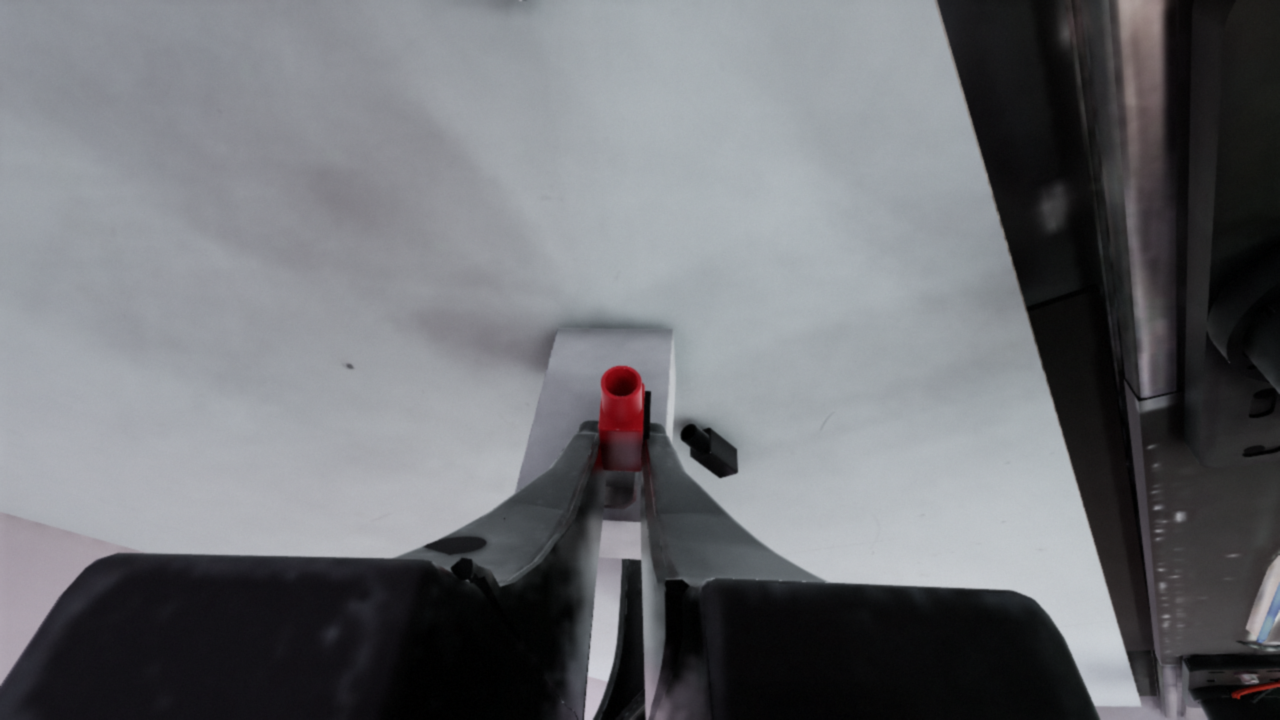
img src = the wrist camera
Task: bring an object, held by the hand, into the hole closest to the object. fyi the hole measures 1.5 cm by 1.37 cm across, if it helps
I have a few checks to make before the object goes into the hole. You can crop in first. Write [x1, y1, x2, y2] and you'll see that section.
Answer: [530, 330, 720, 520]
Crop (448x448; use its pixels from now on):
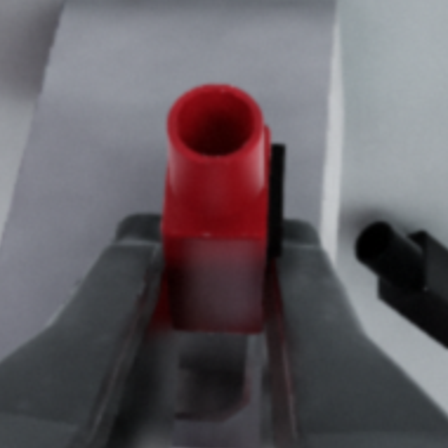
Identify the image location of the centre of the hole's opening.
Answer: (192, 355)
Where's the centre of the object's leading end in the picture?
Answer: (228, 279)
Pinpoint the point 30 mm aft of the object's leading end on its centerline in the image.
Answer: (223, 140)
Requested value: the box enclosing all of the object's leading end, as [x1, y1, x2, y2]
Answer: [171, 225, 281, 335]
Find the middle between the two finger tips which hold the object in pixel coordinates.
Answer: (229, 198)
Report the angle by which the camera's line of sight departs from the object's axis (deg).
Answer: 26°
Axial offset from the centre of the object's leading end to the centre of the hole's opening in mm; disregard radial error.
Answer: 15.3 mm
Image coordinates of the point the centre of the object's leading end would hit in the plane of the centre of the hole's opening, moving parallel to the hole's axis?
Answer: (240, 340)
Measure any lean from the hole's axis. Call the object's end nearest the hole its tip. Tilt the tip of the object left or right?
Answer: Right
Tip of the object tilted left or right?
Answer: Left
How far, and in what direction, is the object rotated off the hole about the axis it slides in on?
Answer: 3 degrees counterclockwise
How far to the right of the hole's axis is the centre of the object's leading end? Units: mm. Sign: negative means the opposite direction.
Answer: 6.3
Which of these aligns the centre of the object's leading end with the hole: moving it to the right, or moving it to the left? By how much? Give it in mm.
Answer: Left, 6.3 mm
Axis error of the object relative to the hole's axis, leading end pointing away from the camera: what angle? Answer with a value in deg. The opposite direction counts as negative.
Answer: 5
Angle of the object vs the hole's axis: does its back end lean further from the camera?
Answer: No
